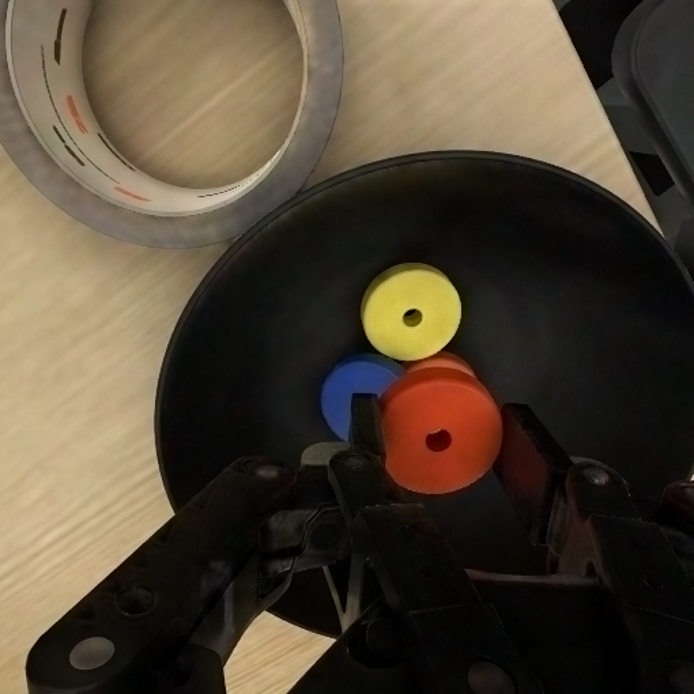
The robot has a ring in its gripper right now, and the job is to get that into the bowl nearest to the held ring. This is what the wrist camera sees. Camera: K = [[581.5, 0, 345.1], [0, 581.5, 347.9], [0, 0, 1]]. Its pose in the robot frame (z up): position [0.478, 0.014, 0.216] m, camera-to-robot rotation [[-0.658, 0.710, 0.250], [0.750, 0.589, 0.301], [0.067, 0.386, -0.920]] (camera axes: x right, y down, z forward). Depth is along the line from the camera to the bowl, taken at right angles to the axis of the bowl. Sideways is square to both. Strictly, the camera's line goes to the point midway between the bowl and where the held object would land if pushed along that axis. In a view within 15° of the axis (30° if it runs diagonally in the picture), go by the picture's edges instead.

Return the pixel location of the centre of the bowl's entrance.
(441, 445)
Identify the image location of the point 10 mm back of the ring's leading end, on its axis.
(438, 439)
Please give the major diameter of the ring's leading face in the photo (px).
125 px
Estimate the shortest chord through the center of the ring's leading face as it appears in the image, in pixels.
109 px
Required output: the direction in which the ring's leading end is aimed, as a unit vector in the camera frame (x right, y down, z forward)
[-0.03, -0.36, 0.93]
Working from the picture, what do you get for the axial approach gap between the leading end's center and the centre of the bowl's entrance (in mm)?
2.0 mm
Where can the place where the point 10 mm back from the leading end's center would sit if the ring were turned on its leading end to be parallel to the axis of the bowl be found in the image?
(439, 440)
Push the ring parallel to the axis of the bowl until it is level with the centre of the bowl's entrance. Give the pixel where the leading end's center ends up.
(431, 418)
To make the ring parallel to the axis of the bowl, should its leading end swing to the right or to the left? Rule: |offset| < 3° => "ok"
ok
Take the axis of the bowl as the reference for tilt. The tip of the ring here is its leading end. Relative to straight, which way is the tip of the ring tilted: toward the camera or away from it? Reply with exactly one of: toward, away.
away
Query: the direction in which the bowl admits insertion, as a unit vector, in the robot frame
[0.00, 0.00, -1.00]
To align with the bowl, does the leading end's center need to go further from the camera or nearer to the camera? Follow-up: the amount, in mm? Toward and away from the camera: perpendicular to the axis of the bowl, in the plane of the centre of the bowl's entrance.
Further, 10.0 mm
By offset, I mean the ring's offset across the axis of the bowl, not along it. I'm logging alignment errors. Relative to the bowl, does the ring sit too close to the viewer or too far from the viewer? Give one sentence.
It sits too close to the viewer.
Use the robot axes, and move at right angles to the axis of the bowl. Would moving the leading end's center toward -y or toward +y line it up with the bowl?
+y
